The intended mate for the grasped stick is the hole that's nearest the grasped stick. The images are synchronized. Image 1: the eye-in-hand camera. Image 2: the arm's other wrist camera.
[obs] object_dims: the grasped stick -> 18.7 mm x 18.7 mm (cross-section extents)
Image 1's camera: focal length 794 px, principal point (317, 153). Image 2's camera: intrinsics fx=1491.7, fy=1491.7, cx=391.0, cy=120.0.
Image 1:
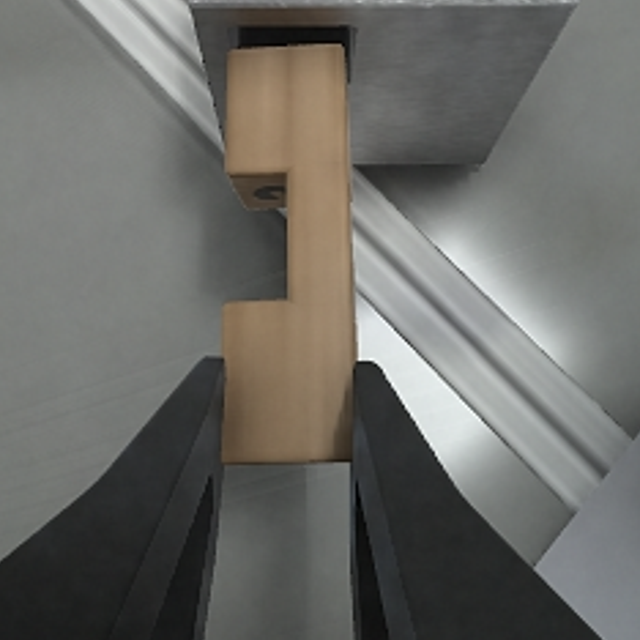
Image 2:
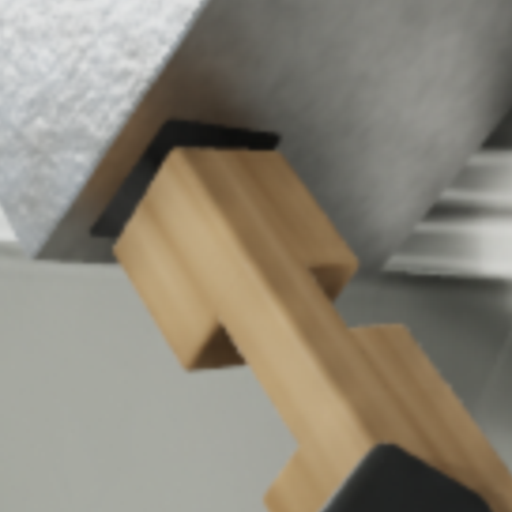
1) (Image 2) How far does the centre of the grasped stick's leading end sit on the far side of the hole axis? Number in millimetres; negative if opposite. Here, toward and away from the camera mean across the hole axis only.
0.5
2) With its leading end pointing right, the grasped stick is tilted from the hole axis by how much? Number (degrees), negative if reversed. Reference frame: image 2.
-0.7
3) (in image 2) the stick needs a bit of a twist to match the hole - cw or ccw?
cw
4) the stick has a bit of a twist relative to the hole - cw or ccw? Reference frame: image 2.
ccw
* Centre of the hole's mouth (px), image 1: (292, 57)
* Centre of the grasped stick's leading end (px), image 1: (291, 70)
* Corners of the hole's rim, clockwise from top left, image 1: (226, 25), (357, 25), (350, 85), (236, 85)
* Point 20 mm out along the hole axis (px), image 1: (293, 167)
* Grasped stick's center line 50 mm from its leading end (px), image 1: (293, 375)
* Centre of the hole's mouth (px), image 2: (187, 184)
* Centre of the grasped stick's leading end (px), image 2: (195, 198)
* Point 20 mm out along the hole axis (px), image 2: (257, 295)
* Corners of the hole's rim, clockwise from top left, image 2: (167, 117), (284, 135), (205, 243), (85, 235)
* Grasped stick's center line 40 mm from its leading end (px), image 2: (351, 434)
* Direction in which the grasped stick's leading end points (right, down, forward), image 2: [-0.52, -0.66, 0.53]
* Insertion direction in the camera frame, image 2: [-0.51, -0.67, 0.54]
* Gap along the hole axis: 2.2 mm
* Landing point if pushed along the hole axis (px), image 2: (188, 186)
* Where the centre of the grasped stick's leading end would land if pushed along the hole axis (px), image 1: (291, 58)
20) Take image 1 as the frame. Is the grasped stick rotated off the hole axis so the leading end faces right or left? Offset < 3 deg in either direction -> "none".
none
